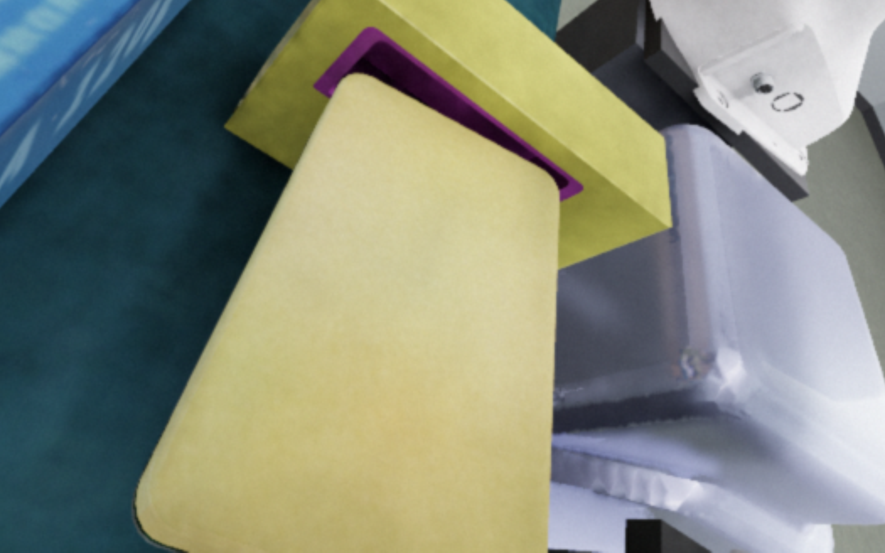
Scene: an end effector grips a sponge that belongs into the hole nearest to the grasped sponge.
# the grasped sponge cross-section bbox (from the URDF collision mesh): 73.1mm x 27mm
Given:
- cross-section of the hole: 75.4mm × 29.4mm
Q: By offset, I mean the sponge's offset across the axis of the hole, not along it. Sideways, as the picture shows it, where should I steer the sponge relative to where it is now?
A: Further right

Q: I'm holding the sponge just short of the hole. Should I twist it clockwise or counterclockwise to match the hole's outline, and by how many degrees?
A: Clockwise, 10 degrees.

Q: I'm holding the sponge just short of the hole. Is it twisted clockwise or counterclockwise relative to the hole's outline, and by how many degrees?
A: Counterclockwise, 10 degrees.

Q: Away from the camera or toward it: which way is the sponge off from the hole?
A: away

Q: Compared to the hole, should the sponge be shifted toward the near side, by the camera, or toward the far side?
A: Toward the near side, 2.9 mm.

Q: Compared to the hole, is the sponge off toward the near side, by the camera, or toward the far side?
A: Toward the far side, 2.9 mm.

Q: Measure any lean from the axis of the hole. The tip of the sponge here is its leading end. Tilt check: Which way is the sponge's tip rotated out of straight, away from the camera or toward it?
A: The tip is rotated 3° away from the camera.

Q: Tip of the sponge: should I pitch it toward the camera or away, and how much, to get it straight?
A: Toward, 3°
